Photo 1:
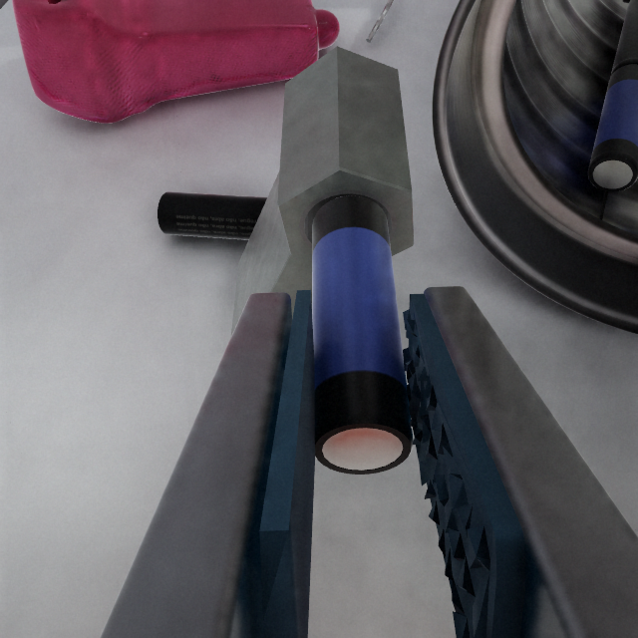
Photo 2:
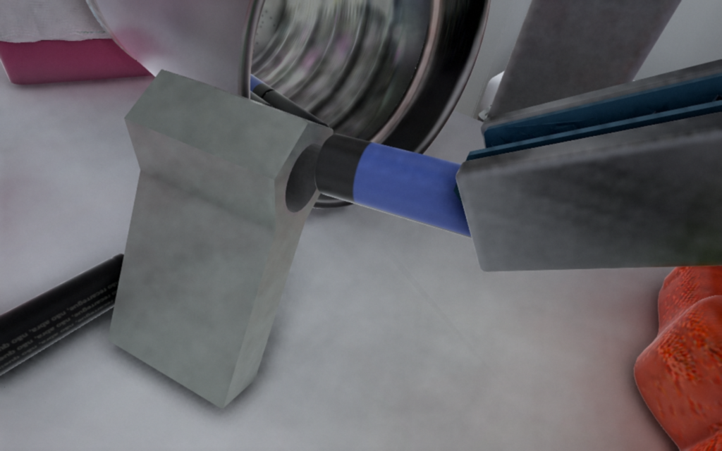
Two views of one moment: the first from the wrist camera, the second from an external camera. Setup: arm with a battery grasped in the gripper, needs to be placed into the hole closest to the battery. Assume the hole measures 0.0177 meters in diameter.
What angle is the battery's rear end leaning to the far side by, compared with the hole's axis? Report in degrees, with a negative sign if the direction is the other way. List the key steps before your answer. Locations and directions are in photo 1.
Leading end at [349, 219]
50 mm back along its center line: [362, 447]
If it were straight, that would be at [357, 464]
The difference has a component of 15.3 px to the near side
At about 3.02 px/mm, that's 15.3 / 3.02 = 5.1 mm
Its rear end leans asin(5.1 / 50) = 6° that way, so its leading end points to the far side
Answer: -6
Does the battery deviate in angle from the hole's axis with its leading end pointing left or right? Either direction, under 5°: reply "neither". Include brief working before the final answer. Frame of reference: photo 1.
Leading end at [349, 219]
50 mm back along its center line: [362, 447]
If it were straight, that would be at [357, 464]
The difference has a component of 5.5 px right
At about 7.07 px/mm, that's 5.5 / 7.07 = 0.8 mm
Its rear end leans asin(0.8 / 50) = 1° that way, so its leading end points left
Answer: neither
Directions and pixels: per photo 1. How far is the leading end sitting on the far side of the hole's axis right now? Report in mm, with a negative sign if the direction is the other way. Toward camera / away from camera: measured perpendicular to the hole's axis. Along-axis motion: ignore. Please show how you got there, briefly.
Photo 1: leading end at [349, 219], hole at [348, 226]
Photo 2: leading end at [323, 162], hole at [305, 178]
Let g be the gap along the axis, d the offset away from photo 1's camera, and s the offset to the right in photo 1
s ≈ 0.4 mm
In photo 1 it looks -1.3 mm out along the axis: 0.71 g + 0.7 d = -1.3
In photo 2 it looks -5.0 mm across the axis (down is positive): 0.81 d - 0.58 s = -5.0
Solving: g = 4.0 mm, d = -5.9 mm
Answer: -5.9
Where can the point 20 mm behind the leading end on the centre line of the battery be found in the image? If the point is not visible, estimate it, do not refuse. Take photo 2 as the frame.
[405, 184]
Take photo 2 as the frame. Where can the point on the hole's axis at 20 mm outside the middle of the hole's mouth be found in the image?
[380, 208]
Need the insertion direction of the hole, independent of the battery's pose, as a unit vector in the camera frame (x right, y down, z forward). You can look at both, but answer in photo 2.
[-0.90, -0.38, 0.23]
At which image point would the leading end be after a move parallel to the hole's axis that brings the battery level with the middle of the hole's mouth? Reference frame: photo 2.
[308, 156]
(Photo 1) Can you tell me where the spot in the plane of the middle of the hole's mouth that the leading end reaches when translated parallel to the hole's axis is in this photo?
[349, 205]
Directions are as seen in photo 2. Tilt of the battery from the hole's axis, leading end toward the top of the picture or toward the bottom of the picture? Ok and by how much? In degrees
5° down
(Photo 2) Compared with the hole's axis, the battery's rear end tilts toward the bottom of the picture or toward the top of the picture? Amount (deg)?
5° up
